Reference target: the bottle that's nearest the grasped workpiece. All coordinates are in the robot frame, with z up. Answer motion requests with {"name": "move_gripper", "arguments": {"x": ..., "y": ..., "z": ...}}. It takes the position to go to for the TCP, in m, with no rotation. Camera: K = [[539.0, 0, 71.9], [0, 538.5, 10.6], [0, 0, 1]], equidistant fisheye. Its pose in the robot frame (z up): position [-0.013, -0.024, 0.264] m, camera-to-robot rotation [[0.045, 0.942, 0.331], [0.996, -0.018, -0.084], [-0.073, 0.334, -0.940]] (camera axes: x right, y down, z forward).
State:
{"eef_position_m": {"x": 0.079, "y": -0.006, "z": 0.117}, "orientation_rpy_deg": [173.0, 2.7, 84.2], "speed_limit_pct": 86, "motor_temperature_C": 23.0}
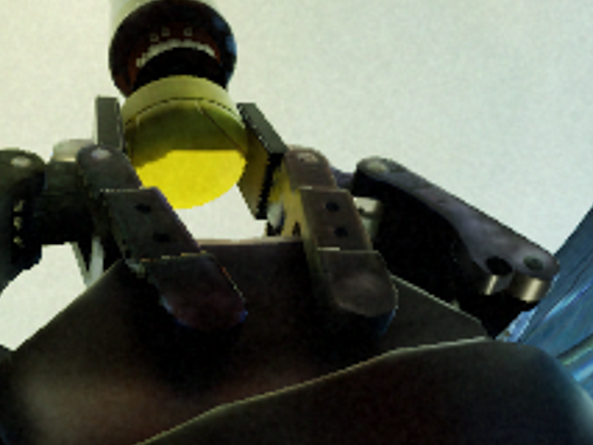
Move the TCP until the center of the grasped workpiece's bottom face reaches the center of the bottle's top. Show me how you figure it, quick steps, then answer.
Now at {"x": 0.079, "y": -0.006, "z": 0.117}
Move by {"x": -0.005, "y": 0.003, "z": -0.017}
x: 0.079 - 0.005 = 0.074
y: -0.006 + 0.003 = -0.003
z: 0.117 - 0.017 = 0.100
Answer: {"name": "move_gripper", "arguments": {"x": 0.074, "y": -0.003, "z": 0.100}}
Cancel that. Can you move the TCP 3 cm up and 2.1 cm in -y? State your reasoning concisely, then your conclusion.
Now at {"x": 0.079, "y": -0.006, "z": 0.117}
Move by {"x": 0.000, "y": -0.021, "z": 0.030}
x: 0.079 + 0.000 = 0.079
y: -0.006 - 0.021 = -0.027
z: 0.117 + 0.030 = 0.147
Answer: {"name": "move_gripper", "arguments": {"x": 0.079, "y": -0.027, "z": 0.147}}
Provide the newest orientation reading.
[173.0, 2.7, 84.2]
